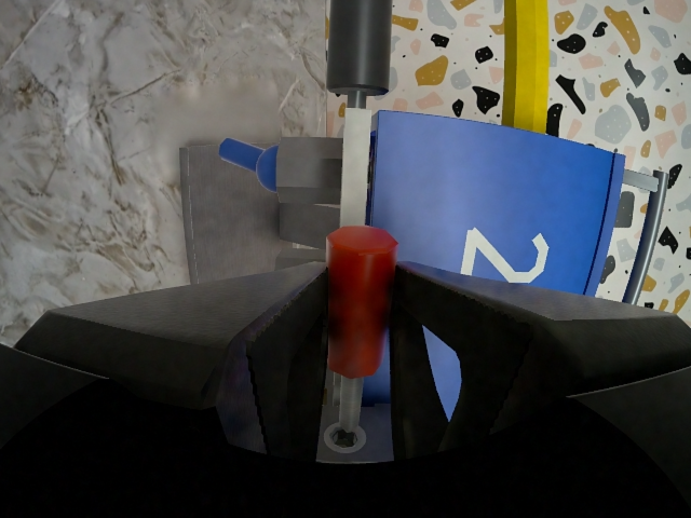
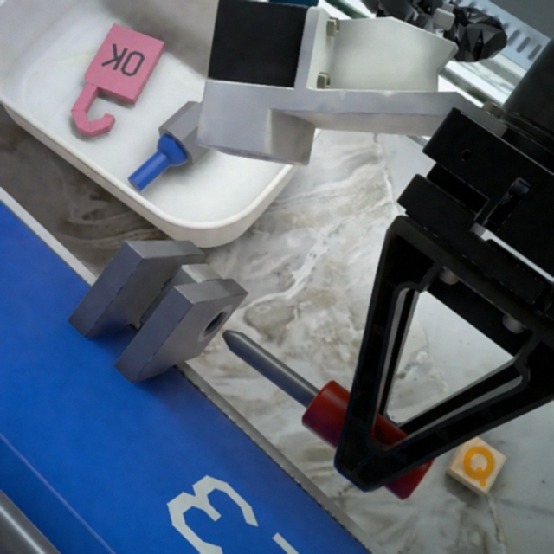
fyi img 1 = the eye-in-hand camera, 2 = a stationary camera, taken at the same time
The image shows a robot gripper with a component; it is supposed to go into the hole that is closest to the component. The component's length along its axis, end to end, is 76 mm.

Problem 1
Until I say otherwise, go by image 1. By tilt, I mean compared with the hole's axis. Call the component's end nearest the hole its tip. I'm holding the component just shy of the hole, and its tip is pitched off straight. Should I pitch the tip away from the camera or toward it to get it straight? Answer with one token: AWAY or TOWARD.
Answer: TOWARD
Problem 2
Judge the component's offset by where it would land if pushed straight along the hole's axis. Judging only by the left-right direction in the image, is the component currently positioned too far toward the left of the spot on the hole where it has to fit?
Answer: No
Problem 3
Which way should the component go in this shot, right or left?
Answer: It should go left.
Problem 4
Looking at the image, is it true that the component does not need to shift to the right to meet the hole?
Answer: Yes
